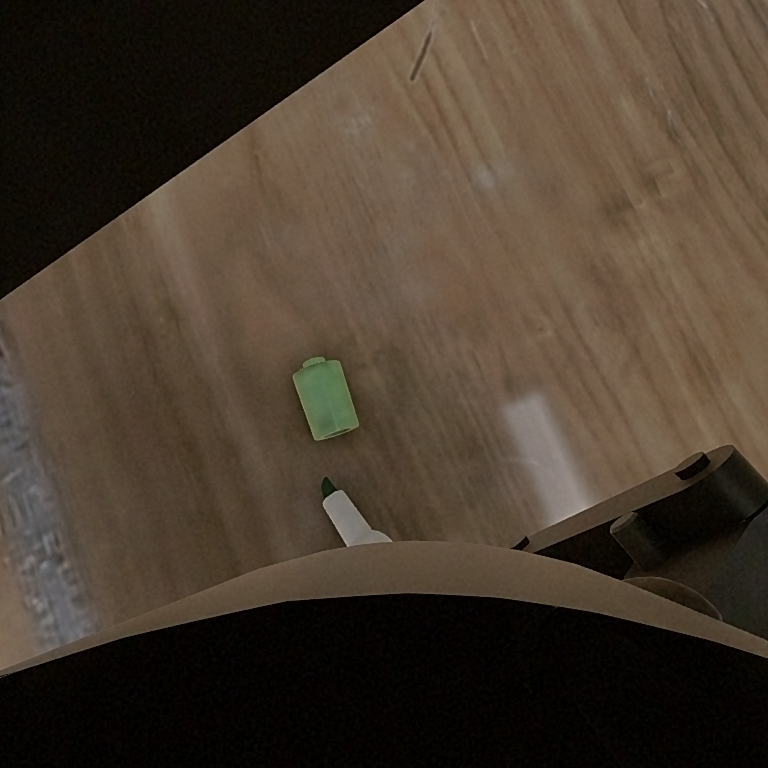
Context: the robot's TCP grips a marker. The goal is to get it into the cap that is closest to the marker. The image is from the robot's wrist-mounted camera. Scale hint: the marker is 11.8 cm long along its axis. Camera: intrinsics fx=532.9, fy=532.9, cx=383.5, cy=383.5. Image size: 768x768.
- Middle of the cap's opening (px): (337, 432)
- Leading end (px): (323, 479)
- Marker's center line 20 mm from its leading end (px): (356, 529)
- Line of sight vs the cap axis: 84 deg
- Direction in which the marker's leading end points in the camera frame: [-0.57, -0.73, 0.37]
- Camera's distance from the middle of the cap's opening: 18.0 cm
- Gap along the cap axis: 13.0 mm
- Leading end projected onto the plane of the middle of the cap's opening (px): (311, 441)

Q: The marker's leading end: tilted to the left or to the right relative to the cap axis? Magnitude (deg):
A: Left, 15 deg

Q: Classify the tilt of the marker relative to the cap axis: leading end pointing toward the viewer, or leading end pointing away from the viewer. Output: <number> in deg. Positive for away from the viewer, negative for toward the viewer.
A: 16

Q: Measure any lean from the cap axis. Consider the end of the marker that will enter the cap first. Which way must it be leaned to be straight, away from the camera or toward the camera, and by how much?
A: Toward the camera, 16°
